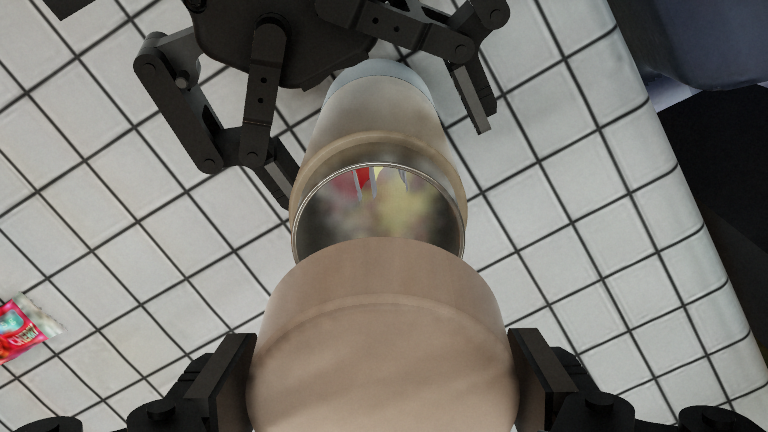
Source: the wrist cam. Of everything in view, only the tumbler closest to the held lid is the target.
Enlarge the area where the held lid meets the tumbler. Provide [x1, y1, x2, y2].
[210, 52, 590, 432]
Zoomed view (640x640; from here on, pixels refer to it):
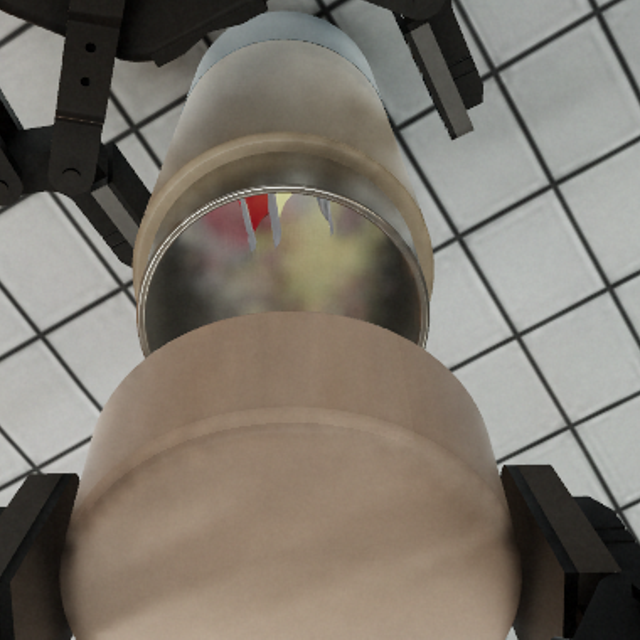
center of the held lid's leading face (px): (290, 479)
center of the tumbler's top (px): (283, 323)
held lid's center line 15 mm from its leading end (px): (290, 548)
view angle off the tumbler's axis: 27°
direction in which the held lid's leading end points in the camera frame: [0.00, -0.50, 0.87]
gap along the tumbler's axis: 40.0 mm
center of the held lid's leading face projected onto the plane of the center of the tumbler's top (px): (289, 357)
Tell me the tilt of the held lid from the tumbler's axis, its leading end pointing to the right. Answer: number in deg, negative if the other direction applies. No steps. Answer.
0
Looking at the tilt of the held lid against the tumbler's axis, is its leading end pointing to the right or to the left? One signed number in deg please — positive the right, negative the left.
0
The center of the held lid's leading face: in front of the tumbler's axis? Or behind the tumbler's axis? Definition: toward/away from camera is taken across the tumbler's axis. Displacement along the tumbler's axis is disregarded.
behind
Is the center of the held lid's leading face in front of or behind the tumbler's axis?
behind
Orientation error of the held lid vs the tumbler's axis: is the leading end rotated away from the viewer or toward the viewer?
toward
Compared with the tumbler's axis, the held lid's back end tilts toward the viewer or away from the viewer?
away
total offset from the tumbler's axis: 7.6 mm
